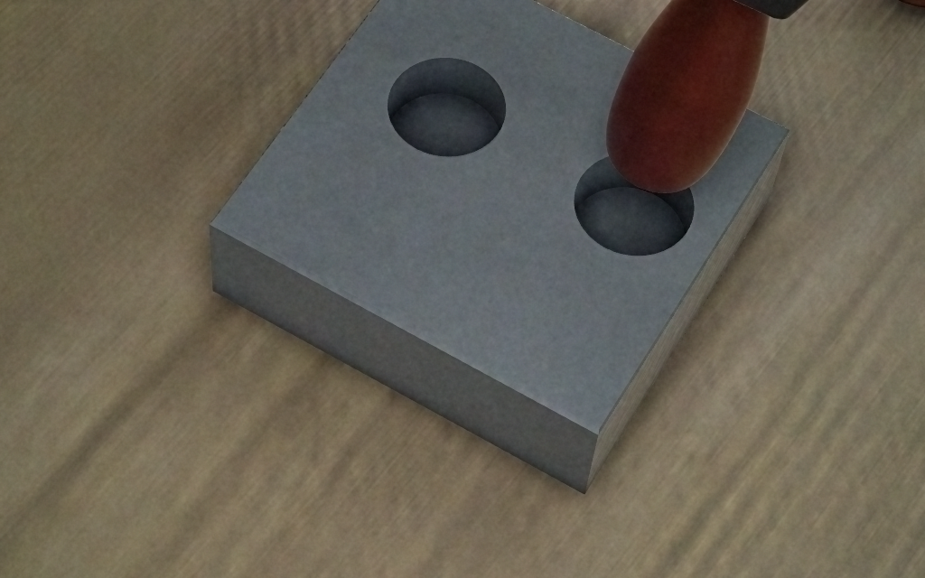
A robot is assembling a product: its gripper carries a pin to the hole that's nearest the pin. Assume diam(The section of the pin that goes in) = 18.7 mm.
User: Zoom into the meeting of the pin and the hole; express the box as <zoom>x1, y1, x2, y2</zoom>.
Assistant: <zoom>370, 0, 840, 470</zoom>
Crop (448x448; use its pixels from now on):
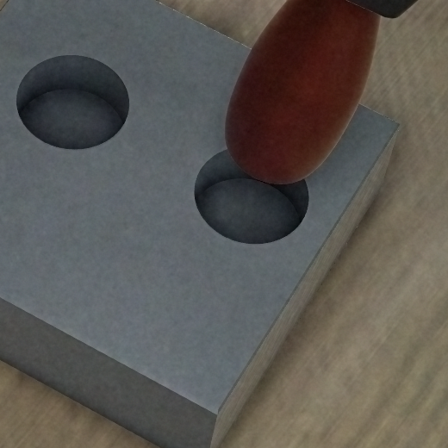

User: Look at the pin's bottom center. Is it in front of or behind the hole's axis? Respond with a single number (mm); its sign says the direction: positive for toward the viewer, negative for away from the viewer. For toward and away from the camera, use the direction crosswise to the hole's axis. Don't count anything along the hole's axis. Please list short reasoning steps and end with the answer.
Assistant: Bottom at [273, 142], hole at [251, 194]
Gap along the axis ≈ 17.5 mm
Pushed straight in, it lands at [260, 198]
Its miss has a component of 1.9 px toward the viewer
Scale that way ≈ 5.01 px/mm
Offset = 1.9 / 5.01 = 0.4 mm
=> 0.4

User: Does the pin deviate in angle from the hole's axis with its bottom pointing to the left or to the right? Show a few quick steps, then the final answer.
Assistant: Bottom at [273, 142]
30 mm back along its center line: [321, 42]
If it were straight, that would be at [297, 34]
The difference has a component of 25.7 px to the right
At about 6.6 px/mm, that's 25.7 / 6.6 = 3.9 mm
Its top leans asin(3.9 / 30) = 7° that way, so its bottom points to the left
=> Left

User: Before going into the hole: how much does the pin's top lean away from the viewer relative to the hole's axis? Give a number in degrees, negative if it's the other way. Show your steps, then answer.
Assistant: If it were straight, the pin would be seen about 34° from end-on
It's seen about 34° from end-on
Its top leans 34 - 34 = 0°
=> 0

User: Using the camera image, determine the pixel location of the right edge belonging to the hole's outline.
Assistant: [308, 206]

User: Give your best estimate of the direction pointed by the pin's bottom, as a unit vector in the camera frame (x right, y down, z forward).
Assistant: [-0.18, 0.46, 0.87]

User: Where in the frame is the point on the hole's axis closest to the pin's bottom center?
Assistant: [263, 138]
